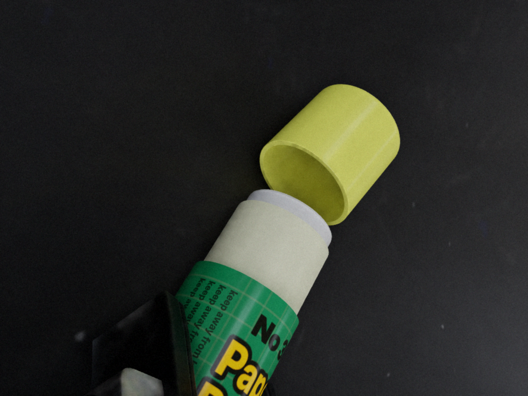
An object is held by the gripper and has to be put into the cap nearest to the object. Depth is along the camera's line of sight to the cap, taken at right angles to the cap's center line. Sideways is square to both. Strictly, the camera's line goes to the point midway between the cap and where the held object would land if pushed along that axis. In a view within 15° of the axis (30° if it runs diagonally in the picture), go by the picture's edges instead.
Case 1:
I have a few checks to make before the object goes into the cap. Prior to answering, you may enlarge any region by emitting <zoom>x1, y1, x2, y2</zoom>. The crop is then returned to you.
<zoom>120, 86, 430, 396</zoom>
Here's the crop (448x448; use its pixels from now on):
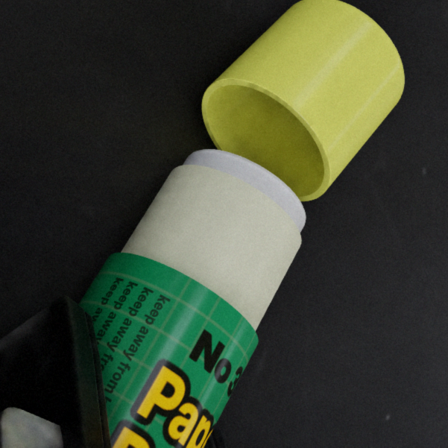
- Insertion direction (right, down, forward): [0.60, -0.63, 0.49]
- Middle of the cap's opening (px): (263, 142)
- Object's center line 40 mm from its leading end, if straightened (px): (103, 349)
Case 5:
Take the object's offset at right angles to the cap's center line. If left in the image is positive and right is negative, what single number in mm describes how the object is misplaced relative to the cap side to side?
-4 mm
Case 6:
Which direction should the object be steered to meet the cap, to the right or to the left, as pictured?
It should be steered to the left.
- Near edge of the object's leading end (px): (268, 168)
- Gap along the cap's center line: 12 mm
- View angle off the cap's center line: 57.5 degrees
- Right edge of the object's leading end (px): (303, 225)
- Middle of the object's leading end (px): (246, 189)
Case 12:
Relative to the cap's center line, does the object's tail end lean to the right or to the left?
Right
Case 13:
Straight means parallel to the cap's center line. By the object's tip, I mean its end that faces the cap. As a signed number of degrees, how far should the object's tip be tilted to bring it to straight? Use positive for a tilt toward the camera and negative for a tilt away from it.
-4.9°
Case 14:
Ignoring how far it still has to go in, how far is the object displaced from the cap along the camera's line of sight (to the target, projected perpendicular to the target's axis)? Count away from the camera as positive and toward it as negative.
-3 mm
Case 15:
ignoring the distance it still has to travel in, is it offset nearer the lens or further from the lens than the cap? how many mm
nearer the lens, 3 mm
